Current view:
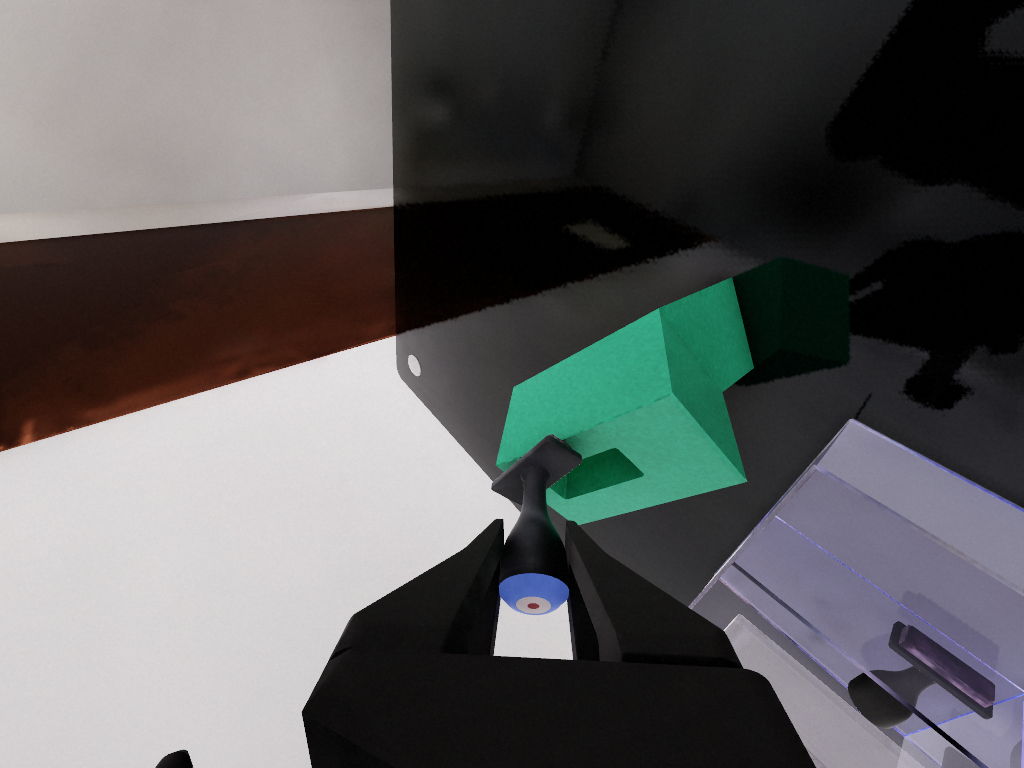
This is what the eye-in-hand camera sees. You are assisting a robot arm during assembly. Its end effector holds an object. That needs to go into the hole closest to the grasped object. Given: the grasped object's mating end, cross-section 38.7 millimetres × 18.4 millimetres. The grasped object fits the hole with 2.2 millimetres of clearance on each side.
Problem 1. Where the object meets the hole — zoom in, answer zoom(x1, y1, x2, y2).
zoom(340, 260, 750, 670)
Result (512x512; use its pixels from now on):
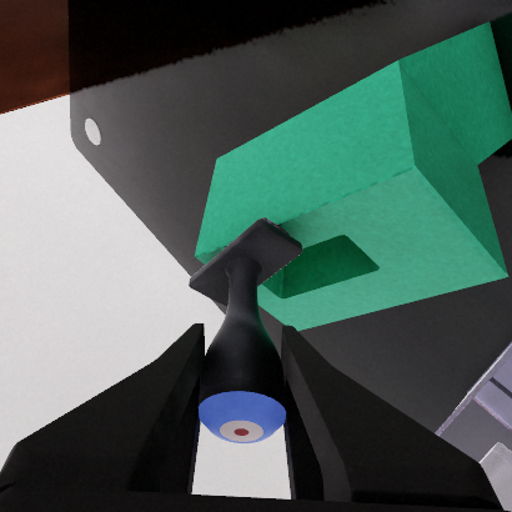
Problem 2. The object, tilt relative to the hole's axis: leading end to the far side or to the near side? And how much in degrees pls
Far side, 8 degrees
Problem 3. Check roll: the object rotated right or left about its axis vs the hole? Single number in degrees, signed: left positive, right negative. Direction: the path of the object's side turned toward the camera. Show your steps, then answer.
Across its leading end, its midline runs from (229, 242) to (257, 258)
Matched to the hole, that would run from (231, 240) to (255, 260)
So it's rolled about 11° left
Answer: 11
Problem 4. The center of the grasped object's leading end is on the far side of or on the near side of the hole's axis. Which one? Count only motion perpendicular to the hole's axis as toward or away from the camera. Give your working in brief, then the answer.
Leading end at (243, 250), hole at (310, 269)
Gap along the axis ≈ 3.9 mm
Pushed straight in, it lands at (245, 241)
Its miss has a component of 20.7 px to the near side
Scale that way ≈ 1.66 px/mm
Offset = 20.7 / 1.66 = 12.5 mm
Answer: Near side
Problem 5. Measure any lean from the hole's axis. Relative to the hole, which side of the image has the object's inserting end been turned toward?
Left
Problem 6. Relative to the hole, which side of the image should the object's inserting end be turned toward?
Right
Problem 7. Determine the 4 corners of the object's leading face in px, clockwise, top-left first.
(199, 267), (262, 214), (291, 232), (227, 283)
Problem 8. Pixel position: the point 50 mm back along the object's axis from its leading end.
(241, 391)
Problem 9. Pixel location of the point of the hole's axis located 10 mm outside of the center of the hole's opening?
(309, 294)
